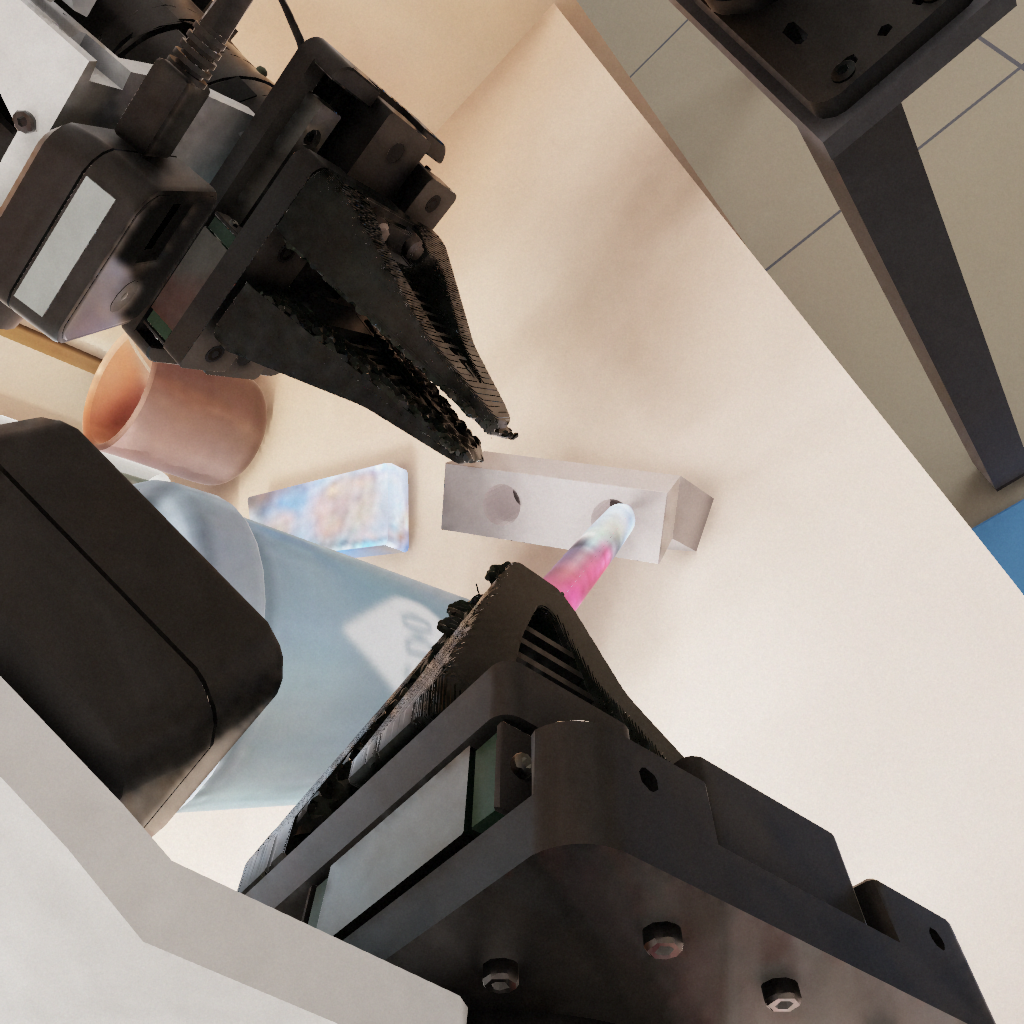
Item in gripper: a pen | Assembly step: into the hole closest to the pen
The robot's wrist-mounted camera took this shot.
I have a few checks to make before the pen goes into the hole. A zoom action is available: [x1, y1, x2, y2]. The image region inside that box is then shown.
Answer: [580, 440, 710, 570]
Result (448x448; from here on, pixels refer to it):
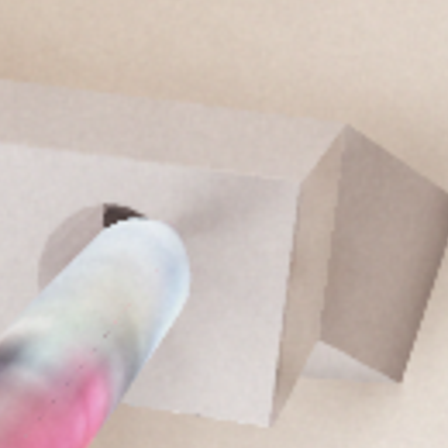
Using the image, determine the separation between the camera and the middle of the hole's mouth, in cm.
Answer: 26.7 cm
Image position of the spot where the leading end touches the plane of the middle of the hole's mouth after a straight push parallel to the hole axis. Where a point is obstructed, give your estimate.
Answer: (170, 235)
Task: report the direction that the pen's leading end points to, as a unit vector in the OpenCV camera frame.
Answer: [0.36, -0.28, 0.89]
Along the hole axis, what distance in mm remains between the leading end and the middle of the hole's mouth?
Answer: 4.0 mm
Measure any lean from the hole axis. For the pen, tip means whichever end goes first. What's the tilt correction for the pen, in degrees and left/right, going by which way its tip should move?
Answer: 3° left
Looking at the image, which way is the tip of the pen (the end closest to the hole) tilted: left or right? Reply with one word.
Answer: right
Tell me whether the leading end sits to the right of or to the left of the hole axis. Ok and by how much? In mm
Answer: Right, 6.2 mm
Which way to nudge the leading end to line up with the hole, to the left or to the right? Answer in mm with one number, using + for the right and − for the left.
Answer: -6.2
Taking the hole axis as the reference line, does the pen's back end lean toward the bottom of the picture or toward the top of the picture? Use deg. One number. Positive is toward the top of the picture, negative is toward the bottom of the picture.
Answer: -6
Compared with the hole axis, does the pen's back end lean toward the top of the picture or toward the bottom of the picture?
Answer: Down
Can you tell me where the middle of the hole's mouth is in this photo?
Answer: (107, 279)
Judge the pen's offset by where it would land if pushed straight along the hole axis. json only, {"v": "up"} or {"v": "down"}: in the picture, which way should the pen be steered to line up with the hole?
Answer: {"v": "down"}
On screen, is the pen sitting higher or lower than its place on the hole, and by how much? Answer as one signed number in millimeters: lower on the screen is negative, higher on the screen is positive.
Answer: +4.8 mm
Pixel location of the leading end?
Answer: (164, 242)
